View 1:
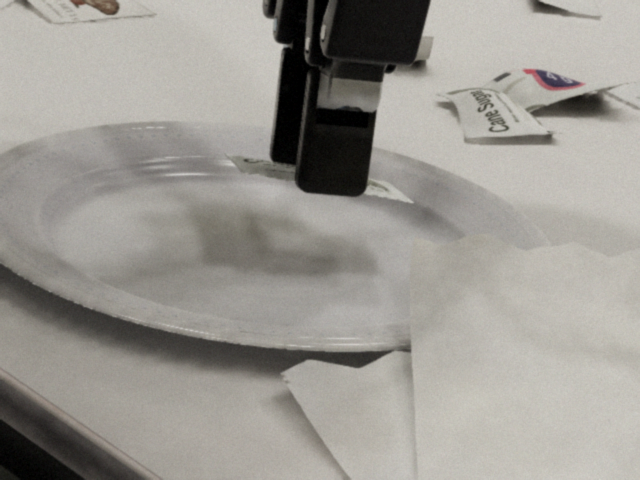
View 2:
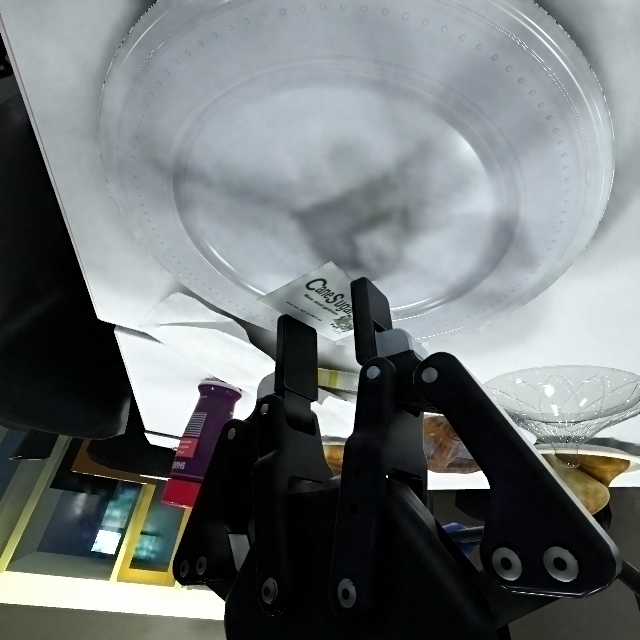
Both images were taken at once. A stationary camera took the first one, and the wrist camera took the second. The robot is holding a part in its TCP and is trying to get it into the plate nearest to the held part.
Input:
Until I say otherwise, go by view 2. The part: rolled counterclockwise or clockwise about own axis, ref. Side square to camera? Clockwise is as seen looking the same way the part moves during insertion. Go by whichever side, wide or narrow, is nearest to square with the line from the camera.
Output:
counterclockwise

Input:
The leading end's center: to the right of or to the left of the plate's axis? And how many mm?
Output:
right, 1.8 mm

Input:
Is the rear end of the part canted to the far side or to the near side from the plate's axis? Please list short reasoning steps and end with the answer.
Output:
If it were straight, the part would be seen about 59° from end-on
It's seen about 58° from end-on
Its rear end leans 59 - 58 = 1° to the near side, so its leading end points to the far side
Answer: near side

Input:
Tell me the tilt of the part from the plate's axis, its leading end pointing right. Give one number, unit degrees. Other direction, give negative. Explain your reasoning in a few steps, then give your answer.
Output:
Leading end at [331, 307]
10 mm back along its center line: [334, 327]
If it were straight, that would be at [328, 327]
The difference has a component of 5.2 px right
At about 2.31 px/mm, that's 5.2 / 2.31 = 2.3 mm
Its rear end leans asin(2.3 / 10) = 13° that way, so its leading end points left
Answer: -13

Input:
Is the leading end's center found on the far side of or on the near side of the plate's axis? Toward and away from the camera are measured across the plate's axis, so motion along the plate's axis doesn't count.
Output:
far side

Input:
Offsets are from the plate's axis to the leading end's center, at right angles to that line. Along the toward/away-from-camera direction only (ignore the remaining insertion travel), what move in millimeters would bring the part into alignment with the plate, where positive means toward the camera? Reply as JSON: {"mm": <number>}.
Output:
{"mm": 16.4}
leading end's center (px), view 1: [317, 179]
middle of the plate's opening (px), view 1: [262, 221]
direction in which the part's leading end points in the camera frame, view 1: [-0.21, 0.97, 0.15]
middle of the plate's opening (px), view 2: [336, 251]
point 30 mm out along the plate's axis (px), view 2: [327, 310]
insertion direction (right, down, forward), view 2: [0.14, -0.86, 0.48]
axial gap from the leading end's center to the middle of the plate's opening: 18.7 mm
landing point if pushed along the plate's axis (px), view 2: [336, 274]
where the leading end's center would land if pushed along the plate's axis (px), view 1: [309, 234]

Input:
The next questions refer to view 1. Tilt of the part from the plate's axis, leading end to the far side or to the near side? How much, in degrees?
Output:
near side, 12°

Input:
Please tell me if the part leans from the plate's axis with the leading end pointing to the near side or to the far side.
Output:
near side

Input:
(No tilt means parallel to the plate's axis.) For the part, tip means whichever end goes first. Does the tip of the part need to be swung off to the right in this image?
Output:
Yes.

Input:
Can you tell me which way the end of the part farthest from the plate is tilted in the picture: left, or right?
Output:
Right
